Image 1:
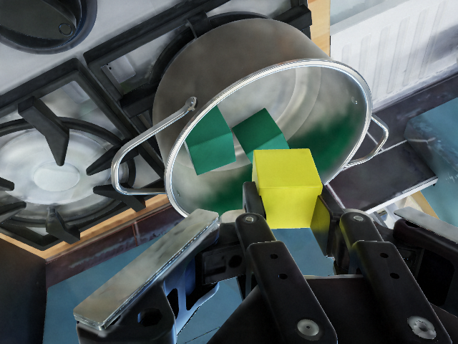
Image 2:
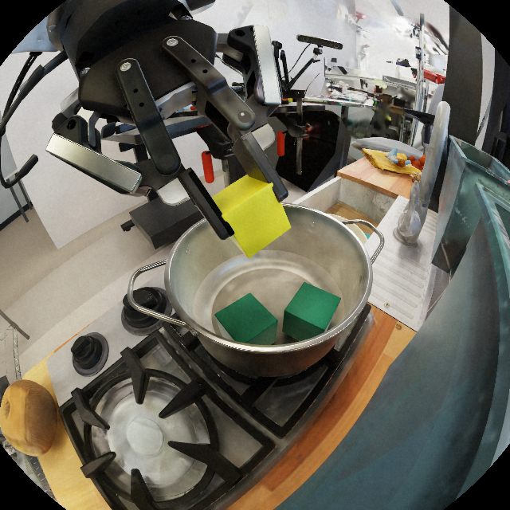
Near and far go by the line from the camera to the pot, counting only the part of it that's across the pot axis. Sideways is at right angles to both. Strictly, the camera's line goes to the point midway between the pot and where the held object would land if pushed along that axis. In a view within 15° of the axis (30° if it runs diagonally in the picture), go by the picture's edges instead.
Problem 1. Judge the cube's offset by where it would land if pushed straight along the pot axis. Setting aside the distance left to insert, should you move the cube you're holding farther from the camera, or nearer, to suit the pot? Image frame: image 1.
Farther
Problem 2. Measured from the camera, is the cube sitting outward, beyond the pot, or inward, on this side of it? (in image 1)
Inward
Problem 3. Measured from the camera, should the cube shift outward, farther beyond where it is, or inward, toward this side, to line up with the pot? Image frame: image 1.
Outward
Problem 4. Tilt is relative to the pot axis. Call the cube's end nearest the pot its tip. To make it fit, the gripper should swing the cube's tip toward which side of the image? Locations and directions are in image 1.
Left
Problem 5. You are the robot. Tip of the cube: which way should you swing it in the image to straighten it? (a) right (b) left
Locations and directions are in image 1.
b
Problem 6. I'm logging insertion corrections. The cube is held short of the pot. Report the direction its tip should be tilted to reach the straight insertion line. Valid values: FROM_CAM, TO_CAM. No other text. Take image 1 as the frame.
TO_CAM
